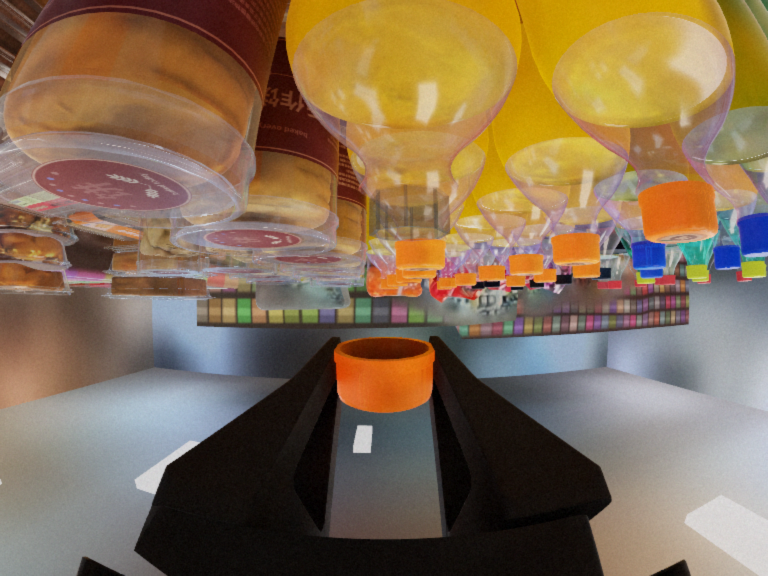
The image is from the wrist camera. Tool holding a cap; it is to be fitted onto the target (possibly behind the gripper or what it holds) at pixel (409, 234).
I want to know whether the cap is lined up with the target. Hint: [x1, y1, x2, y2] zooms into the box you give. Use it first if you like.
[260, 160, 530, 430]
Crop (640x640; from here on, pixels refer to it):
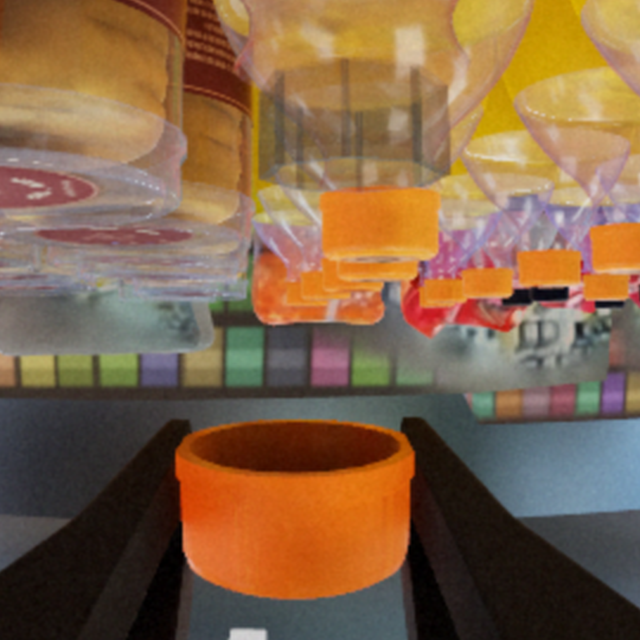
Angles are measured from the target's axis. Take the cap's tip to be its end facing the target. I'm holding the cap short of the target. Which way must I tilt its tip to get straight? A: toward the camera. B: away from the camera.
B
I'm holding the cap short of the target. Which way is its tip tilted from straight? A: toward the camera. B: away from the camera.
A
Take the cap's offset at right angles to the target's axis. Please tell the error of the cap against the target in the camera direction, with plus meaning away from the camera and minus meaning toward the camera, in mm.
-3 mm
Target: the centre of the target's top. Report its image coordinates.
(354, 176)
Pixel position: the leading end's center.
(295, 444)
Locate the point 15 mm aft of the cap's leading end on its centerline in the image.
(295, 550)
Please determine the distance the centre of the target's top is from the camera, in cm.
11.0 cm
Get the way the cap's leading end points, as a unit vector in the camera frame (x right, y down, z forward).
[-0.01, -1.00, -0.07]
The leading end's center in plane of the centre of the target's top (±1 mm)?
No
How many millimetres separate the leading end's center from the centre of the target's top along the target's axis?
36 mm
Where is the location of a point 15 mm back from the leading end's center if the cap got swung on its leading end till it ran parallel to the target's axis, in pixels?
(295, 554)
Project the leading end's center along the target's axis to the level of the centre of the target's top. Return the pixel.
(294, 173)
